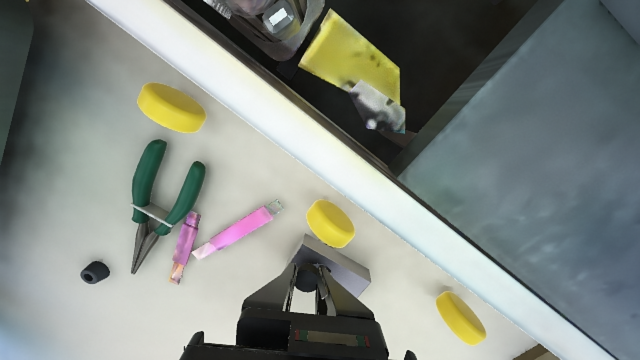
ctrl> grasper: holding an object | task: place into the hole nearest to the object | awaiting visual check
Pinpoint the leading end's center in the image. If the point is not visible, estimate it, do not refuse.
(308, 271)
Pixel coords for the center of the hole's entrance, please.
(319, 273)
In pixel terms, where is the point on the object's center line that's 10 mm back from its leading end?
(306, 279)
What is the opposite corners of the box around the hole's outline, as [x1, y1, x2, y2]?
[306, 263, 331, 283]
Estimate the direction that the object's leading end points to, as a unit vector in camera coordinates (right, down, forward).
[0.10, -0.30, 0.95]
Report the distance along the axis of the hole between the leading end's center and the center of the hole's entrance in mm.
2.8 mm
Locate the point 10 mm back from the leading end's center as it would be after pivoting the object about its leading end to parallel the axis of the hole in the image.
(306, 279)
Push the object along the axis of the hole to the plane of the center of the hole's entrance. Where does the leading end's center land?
(308, 269)
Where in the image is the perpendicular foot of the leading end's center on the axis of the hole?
(318, 276)
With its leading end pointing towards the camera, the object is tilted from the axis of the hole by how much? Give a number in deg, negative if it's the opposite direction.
0
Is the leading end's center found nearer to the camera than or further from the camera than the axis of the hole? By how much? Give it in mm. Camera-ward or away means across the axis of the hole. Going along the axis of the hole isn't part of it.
nearer, 2.8 mm
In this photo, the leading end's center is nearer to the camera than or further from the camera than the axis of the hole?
nearer
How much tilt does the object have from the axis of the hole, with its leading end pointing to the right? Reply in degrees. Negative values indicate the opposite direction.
1
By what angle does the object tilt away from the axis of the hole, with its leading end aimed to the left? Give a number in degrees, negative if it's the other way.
-1
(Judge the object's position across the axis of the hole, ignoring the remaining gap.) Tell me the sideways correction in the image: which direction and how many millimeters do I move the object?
Right, 9.6 mm
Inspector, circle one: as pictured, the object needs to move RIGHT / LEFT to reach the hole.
Right
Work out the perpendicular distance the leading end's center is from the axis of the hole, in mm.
10.1 mm
